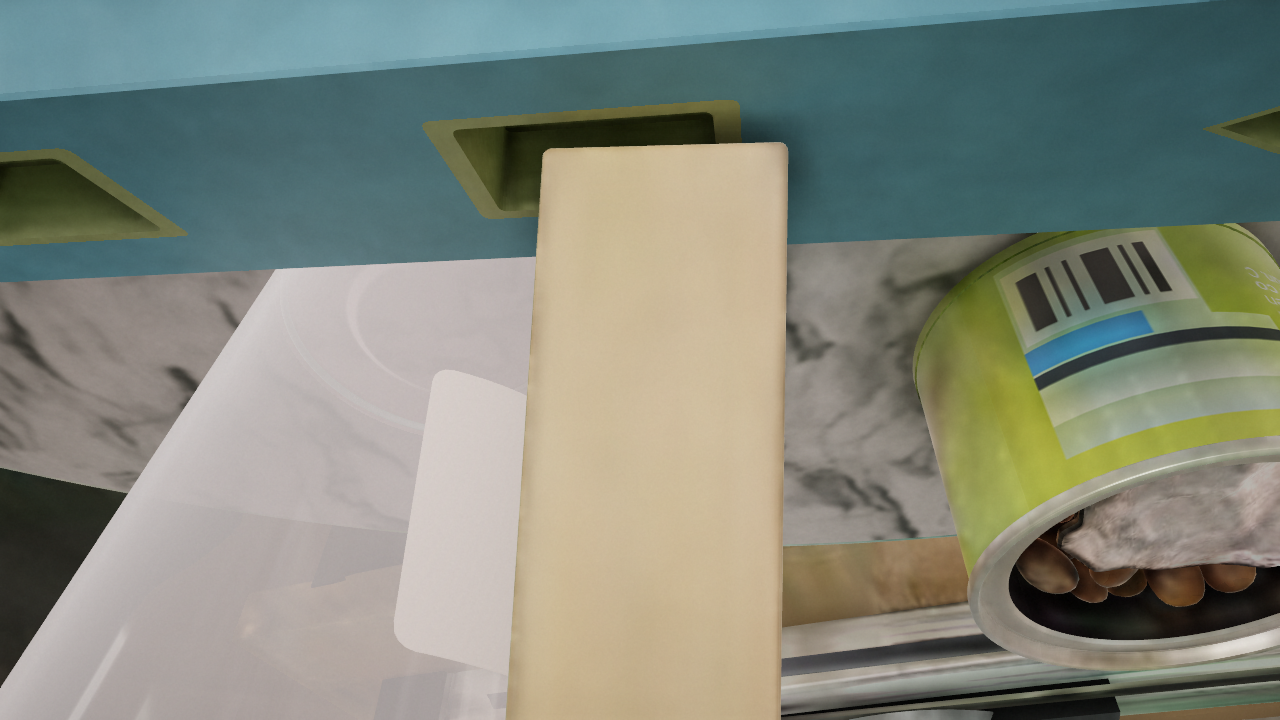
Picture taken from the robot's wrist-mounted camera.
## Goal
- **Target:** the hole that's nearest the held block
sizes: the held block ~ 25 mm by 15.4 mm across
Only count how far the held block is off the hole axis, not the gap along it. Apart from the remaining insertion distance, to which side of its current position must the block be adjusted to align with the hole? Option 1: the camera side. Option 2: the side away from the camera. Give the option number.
2
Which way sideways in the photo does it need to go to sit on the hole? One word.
left
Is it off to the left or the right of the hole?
right
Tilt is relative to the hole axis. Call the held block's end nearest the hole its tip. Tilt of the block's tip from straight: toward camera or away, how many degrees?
Toward, 8°
